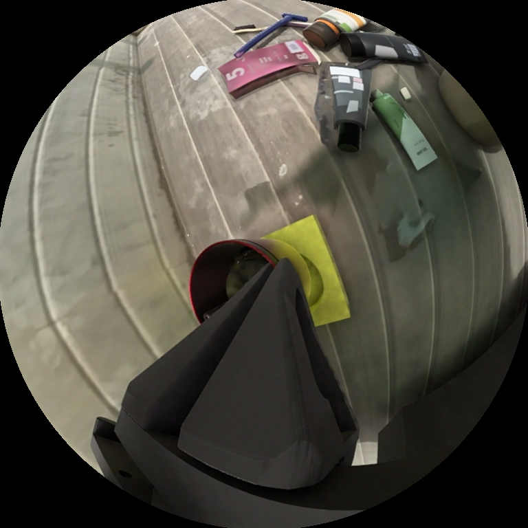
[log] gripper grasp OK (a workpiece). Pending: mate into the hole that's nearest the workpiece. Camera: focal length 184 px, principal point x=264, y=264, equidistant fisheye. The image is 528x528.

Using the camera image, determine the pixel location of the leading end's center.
x=268, y=281

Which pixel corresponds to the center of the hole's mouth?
x=284, y=287

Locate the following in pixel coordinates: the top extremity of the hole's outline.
x=286, y=249

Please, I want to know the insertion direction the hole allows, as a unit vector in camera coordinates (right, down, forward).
[0.35, -0.28, 0.90]

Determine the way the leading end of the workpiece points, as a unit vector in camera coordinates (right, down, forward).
[0.41, -0.13, 0.90]

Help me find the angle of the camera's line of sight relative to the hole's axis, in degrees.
28

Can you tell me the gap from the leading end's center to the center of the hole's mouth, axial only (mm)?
20.6

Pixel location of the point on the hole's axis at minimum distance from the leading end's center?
x=278, y=298

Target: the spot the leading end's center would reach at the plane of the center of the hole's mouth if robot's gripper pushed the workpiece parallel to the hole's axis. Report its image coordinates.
x=276, y=273

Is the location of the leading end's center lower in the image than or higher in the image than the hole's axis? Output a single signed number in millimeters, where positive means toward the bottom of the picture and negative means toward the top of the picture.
-12.5

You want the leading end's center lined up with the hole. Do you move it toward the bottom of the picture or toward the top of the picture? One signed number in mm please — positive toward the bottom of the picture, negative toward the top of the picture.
+12.5

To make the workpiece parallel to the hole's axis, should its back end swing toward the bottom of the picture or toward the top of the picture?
down

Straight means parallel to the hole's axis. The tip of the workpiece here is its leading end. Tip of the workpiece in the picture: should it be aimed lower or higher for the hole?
higher

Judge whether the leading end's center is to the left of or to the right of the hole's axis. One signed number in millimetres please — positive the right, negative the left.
-8.1

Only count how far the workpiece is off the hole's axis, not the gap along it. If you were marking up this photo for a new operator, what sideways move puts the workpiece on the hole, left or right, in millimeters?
Right, 8.1 mm

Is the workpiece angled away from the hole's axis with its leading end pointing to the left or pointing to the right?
right

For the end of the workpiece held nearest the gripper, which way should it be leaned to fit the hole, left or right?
right

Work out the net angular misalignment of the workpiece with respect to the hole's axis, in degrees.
9
